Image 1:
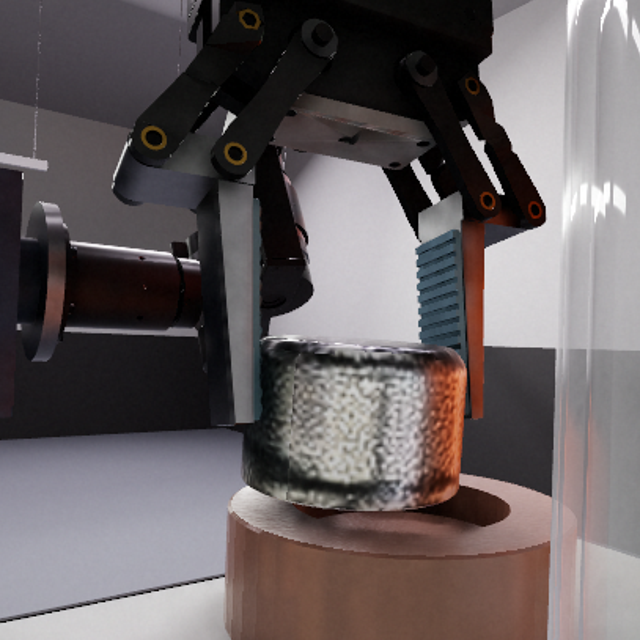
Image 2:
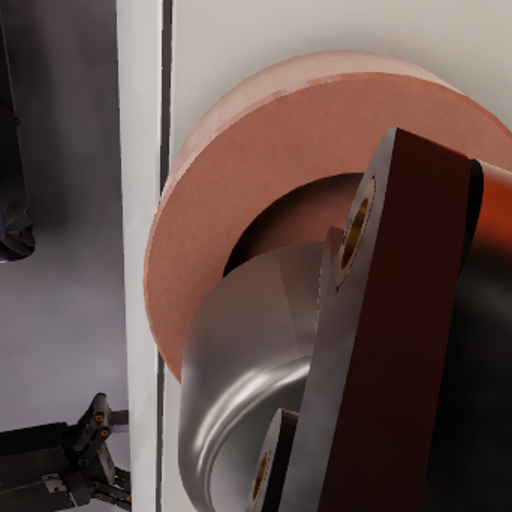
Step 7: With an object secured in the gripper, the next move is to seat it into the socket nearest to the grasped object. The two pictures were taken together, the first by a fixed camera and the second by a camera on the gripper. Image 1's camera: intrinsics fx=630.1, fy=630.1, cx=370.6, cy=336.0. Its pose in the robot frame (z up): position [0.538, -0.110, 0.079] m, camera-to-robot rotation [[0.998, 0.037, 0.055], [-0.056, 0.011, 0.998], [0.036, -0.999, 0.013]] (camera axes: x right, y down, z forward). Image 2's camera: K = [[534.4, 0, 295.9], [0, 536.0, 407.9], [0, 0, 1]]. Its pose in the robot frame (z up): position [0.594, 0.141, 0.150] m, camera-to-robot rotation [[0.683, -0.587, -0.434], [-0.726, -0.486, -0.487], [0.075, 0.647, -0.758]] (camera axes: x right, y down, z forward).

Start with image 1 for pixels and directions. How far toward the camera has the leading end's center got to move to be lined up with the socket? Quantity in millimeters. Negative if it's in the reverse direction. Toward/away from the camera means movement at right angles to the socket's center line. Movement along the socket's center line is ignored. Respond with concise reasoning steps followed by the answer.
Image 1: leading end at (350, 478), socket at (400, 500)
Image 2: leading end at (311, 361), socket at (349, 307)
Let g be the gap along the axis, d the offset away from image 1's camera, and s the offset to the right in image 1
s ≈ -15.2 mm
In image 1 it looks 5.5 mm out along the axis: 0.97 g + 0.24 d + 0.01 s = 5.5
In image 2 it looks 9.9 mm out along the axis: 0.52 g - 0.78 d - 0.36 s = 9.9
Solving: g = 6.2 mm, d = -1.5 mm
Final answer: -1.5
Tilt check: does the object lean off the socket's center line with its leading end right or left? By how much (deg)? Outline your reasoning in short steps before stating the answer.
Leading end at (350, 478)
30 mm back along its center line: (357, 378)
If it were straight, that would be at (353, 377)
The difference has a component of 3.3 px right
At about 3.37 px/mm, that's 3.3 / 3.37 = 1.0 mm
Its tail end leans asin(1.0 / 30) = 2° that way, so its leading end points left
Final answer: 2 deg left
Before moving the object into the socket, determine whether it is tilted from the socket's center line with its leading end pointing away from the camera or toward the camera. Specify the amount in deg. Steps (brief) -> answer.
If it were straight, the object would be seen about 78° from end-on
It's seen about 76° from end-on
Its tail end leans 78 - 76 = 2° toward the camera, so its leading end points away from the camera
Final answer: 2 deg away
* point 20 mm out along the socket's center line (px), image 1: (402, 433)
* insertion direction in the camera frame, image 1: [-0.04, 1.00, -0.01]
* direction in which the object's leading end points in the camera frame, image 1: [-0.07, 1.00, 0.03]
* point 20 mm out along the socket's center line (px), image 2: (362, 353)
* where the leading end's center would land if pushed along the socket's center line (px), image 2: (308, 347)
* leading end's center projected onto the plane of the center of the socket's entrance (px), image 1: (349, 499)
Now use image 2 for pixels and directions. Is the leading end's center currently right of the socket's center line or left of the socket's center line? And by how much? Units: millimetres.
12.4 mm left
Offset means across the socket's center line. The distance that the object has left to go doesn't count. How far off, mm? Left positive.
12.4 mm
